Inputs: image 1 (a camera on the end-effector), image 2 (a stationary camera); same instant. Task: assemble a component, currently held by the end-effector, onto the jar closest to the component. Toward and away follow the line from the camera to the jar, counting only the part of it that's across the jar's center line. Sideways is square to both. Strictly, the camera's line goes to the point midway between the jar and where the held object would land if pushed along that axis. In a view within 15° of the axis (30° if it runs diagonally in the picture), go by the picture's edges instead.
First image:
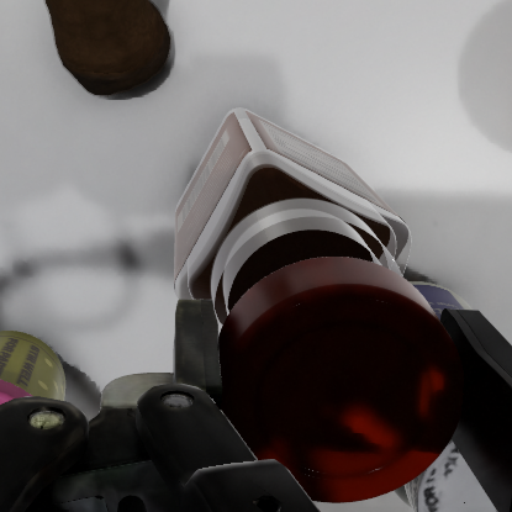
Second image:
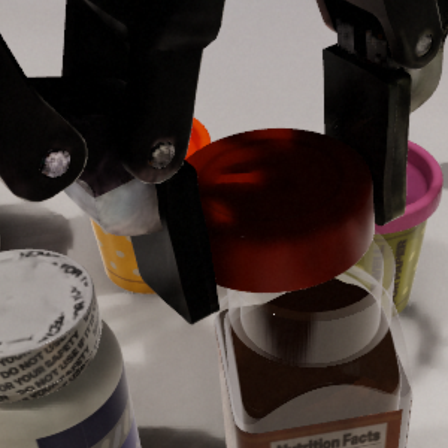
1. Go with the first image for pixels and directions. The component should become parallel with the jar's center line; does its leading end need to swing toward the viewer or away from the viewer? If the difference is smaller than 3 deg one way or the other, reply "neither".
away
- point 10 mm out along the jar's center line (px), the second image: (311, 225)
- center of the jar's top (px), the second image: (310, 260)
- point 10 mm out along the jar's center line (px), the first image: (319, 330)
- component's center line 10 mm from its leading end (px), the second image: (272, 192)
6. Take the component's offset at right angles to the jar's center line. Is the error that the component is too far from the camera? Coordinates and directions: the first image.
Yes
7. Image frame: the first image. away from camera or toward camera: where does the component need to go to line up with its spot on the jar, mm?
toward camera, 9 mm
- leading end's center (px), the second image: (276, 230)
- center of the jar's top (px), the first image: (310, 310)
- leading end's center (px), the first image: (328, 362)
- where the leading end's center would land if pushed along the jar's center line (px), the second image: (276, 246)
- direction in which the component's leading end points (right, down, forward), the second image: [0.02, 0.75, 0.66]
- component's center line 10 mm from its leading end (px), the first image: (338, 389)
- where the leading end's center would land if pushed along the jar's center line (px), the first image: (324, 352)
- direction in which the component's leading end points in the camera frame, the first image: [0.01, -0.26, 0.96]
